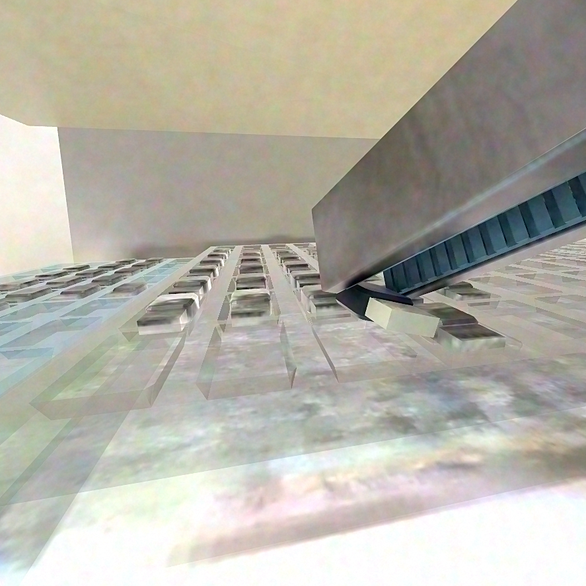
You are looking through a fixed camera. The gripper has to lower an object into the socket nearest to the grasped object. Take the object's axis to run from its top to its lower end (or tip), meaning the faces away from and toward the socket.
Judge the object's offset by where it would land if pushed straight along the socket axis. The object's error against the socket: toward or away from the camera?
Toward
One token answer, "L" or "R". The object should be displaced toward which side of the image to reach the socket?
L
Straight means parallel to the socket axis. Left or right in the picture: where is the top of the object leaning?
Right
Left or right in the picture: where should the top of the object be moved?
Left
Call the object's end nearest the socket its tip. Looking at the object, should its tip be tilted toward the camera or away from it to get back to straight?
away
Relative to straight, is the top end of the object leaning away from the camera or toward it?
It leans 7 degrees away from the camera.
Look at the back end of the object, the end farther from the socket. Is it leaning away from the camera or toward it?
Away
